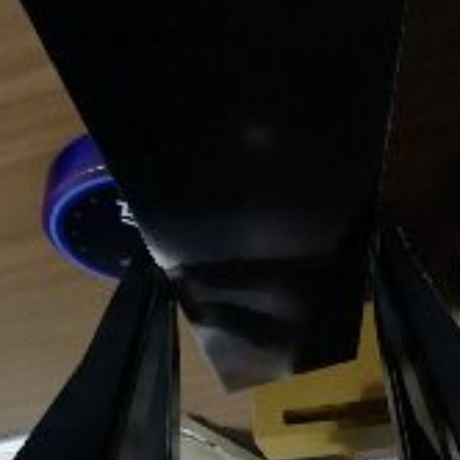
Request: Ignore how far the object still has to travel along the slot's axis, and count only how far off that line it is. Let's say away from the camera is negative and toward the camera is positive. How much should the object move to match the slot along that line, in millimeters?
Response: +11 mm
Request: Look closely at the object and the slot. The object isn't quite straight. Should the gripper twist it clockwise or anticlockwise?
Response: clockwise
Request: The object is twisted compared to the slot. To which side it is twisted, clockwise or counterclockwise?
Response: Counterclockwise
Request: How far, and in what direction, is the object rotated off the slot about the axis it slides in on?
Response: 10 degrees counterclockwise
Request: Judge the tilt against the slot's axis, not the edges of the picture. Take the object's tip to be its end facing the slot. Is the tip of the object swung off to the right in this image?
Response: No.
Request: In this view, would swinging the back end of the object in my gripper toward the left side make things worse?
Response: No
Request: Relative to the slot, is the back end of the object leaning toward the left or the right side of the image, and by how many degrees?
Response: Toward the right side, 4 degrees
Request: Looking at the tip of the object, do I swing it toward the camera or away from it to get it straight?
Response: Toward
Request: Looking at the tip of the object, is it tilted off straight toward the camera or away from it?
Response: Away
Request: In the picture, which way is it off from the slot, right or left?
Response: left
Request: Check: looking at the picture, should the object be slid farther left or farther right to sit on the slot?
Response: Farther right
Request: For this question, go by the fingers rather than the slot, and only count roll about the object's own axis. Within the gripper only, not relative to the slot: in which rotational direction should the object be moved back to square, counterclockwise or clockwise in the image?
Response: Clockwise
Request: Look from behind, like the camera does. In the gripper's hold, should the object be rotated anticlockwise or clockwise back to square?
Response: It should be rotated clockwise by 10 degrees.
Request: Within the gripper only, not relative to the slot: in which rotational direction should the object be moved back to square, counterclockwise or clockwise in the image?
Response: Clockwise
